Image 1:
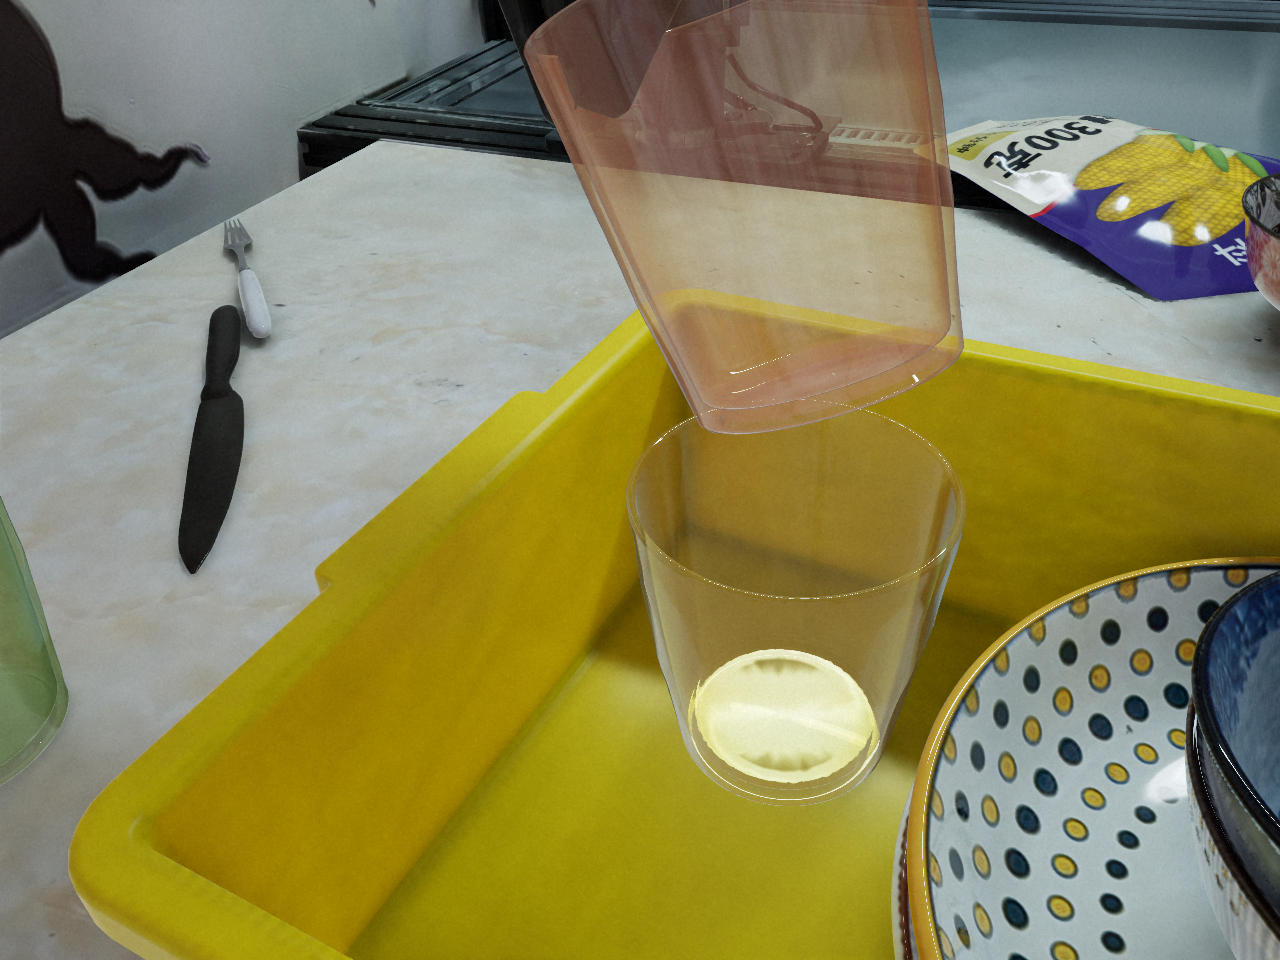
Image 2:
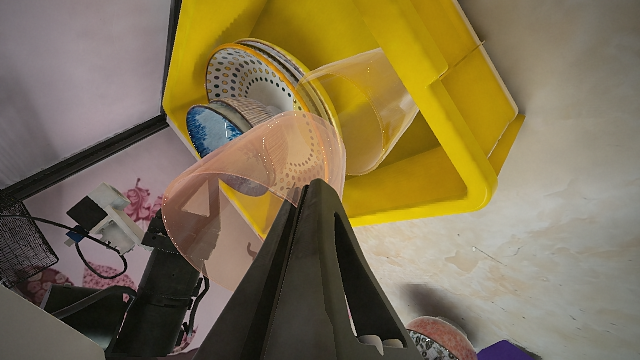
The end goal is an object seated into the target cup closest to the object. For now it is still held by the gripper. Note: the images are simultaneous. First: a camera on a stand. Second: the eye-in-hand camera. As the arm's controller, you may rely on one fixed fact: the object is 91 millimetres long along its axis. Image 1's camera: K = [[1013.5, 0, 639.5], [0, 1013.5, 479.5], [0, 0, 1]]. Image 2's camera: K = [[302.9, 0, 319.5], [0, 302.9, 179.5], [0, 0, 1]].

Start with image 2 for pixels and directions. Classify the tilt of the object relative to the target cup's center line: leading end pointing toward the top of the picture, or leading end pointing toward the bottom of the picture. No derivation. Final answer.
Up

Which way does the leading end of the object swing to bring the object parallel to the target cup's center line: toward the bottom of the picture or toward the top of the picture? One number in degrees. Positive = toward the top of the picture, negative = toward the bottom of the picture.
-12

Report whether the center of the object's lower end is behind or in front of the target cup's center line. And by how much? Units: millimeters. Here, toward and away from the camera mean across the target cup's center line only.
7.4 mm behind

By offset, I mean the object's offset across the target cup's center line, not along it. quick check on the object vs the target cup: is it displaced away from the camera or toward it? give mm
away from the camera, 7.4 mm

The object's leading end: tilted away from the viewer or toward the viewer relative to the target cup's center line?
Away

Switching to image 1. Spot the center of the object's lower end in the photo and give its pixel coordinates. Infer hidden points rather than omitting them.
(828, 387)

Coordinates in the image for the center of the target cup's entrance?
(792, 486)

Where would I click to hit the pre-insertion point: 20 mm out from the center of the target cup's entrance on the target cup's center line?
(795, 419)

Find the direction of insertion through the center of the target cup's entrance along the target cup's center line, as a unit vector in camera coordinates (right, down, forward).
[0.06, 0.80, 0.60]

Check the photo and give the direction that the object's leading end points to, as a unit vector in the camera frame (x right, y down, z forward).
[0.32, 0.92, 0.24]

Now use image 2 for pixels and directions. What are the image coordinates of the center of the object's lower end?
(302, 152)

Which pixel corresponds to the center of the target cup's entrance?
(334, 127)

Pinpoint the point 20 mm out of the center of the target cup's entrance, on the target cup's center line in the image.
(316, 140)

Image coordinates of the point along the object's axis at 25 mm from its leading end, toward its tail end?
(290, 171)

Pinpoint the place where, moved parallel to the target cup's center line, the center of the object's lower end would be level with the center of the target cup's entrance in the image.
(329, 132)

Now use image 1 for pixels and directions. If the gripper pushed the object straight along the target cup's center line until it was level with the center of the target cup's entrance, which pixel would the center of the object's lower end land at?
(821, 491)

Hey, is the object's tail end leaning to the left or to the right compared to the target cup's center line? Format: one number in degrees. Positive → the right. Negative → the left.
-19

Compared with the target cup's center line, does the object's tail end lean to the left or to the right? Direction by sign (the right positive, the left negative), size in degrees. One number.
-19

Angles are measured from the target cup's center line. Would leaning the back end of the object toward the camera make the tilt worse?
No

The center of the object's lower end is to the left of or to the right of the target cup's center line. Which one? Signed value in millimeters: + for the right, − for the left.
+7.3

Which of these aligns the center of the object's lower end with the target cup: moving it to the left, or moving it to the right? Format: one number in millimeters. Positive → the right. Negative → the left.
-7.3
